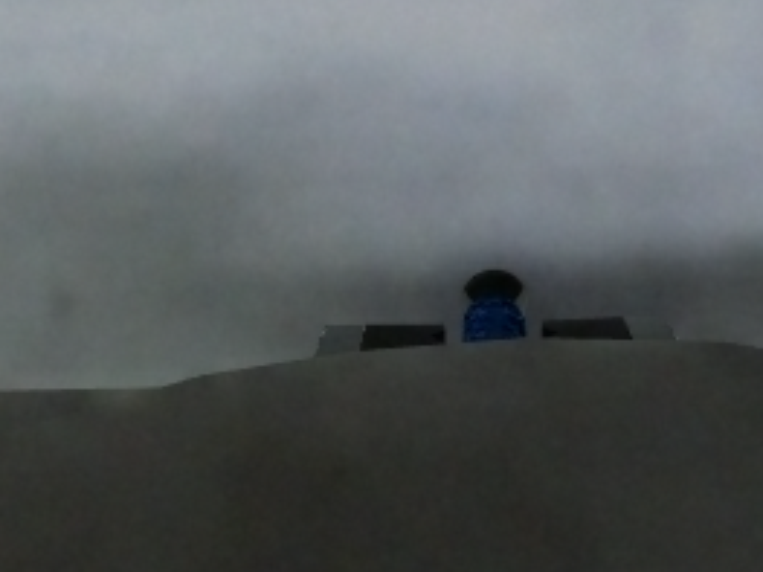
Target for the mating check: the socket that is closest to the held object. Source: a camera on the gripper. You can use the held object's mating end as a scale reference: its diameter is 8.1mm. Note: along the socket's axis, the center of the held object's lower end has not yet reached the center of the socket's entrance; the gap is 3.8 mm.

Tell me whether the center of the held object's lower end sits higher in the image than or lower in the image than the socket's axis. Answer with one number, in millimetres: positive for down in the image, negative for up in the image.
2
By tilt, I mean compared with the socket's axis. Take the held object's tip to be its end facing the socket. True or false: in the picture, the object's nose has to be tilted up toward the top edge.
False
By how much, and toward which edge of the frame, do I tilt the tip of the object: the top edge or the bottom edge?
11° toward the bottom edge
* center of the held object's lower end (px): (494, 323)
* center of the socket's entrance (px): (494, 302)
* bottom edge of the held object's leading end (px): (492, 350)
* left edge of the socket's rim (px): (461, 301)
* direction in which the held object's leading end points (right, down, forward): [0.11, -0.43, 0.90]
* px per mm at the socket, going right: 7.4
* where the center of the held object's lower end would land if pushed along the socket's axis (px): (493, 315)
